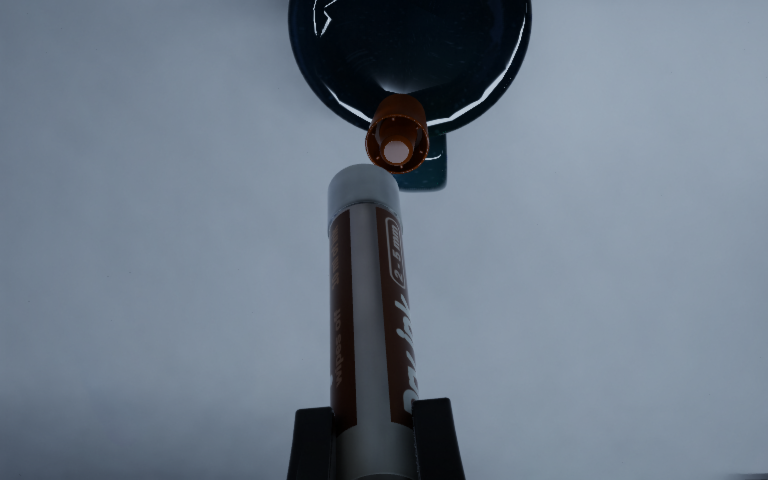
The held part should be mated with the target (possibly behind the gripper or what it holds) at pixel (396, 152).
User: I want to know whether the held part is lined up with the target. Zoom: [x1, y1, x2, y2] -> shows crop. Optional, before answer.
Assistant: [290, 120, 450, 280]
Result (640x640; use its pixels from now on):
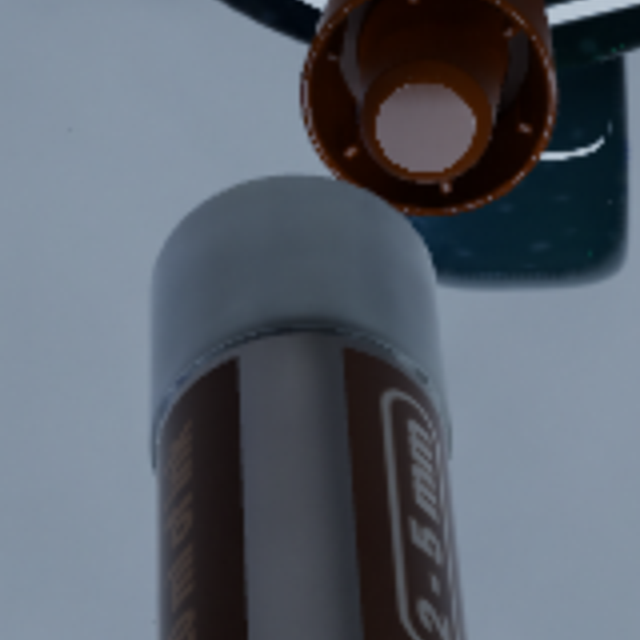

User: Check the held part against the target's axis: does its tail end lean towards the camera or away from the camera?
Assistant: Away

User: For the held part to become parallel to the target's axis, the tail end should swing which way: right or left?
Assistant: Left

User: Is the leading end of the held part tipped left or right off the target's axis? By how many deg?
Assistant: Left, 8°

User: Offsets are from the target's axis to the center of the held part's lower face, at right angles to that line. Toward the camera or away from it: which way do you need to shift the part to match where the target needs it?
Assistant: Toward

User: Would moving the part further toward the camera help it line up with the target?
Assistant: Yes

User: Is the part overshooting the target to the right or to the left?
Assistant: left

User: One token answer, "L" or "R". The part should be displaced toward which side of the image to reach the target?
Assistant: R

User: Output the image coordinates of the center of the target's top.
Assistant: (424, 128)

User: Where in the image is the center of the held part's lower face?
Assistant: (292, 290)

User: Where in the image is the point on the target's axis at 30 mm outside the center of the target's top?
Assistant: (398, 312)

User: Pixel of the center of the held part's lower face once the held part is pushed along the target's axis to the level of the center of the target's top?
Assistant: (323, 138)

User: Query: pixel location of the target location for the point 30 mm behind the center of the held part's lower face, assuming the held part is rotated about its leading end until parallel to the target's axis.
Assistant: (247, 515)

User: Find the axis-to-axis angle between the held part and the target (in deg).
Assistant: 13°
